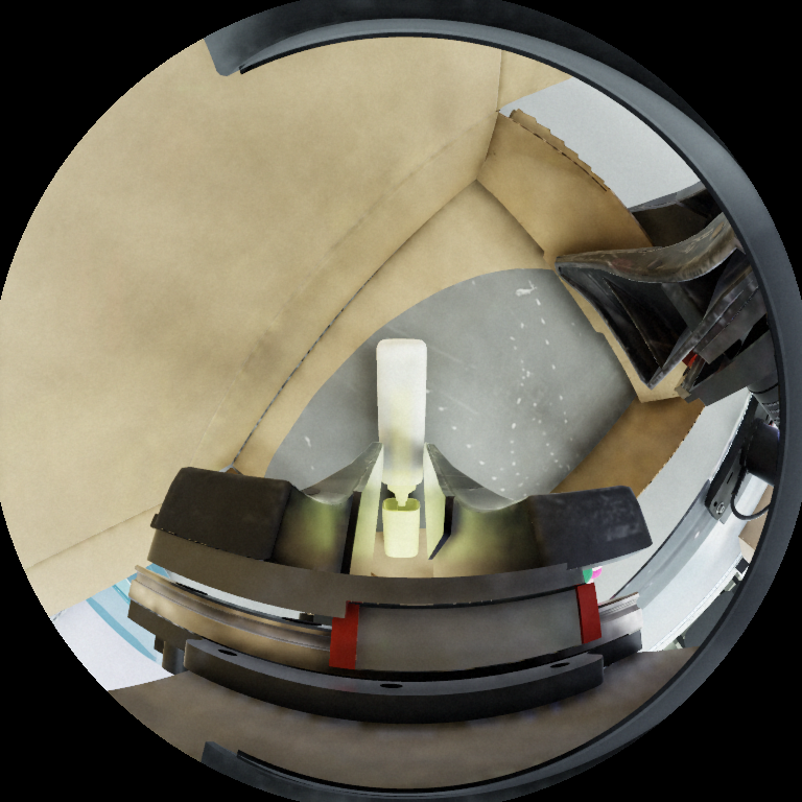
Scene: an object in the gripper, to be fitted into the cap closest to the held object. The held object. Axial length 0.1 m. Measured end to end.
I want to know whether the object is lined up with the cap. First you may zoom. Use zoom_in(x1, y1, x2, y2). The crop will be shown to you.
zoom_in(350, 440, 460, 550)
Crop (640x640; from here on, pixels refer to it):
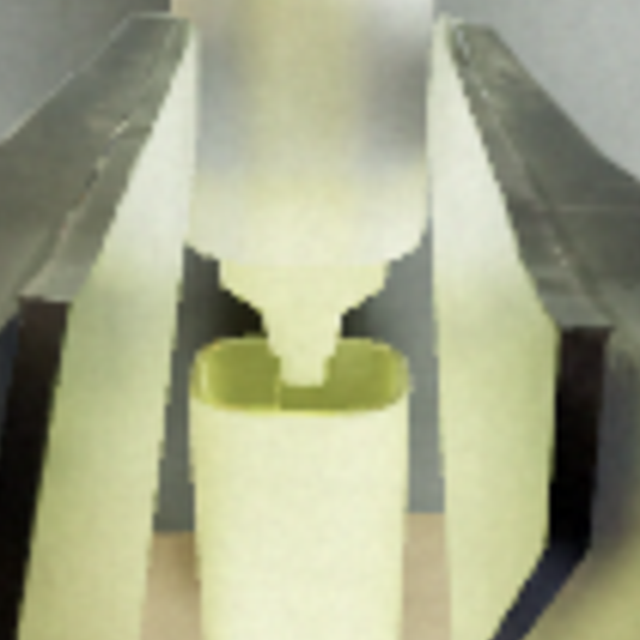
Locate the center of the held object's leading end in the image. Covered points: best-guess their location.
(302, 380)
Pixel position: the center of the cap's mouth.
(299, 374)
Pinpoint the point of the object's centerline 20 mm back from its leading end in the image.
(302, 238)
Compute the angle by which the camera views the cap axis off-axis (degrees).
55°
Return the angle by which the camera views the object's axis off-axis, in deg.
46°
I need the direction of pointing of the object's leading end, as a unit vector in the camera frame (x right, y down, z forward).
[0.00, 0.92, 0.40]
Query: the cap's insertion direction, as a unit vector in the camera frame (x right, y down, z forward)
[0.01, 0.97, 0.24]
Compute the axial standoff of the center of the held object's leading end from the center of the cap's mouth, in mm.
1.7 mm
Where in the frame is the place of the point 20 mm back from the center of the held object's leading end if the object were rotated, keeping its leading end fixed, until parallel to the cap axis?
(301, 219)
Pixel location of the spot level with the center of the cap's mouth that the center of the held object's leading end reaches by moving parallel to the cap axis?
(302, 393)
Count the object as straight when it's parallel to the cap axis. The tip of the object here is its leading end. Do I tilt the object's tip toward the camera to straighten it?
Yes.
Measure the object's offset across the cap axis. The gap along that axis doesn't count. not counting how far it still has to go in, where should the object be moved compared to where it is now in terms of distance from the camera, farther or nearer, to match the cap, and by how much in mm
farther, 3.6 mm
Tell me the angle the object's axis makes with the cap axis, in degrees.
10°
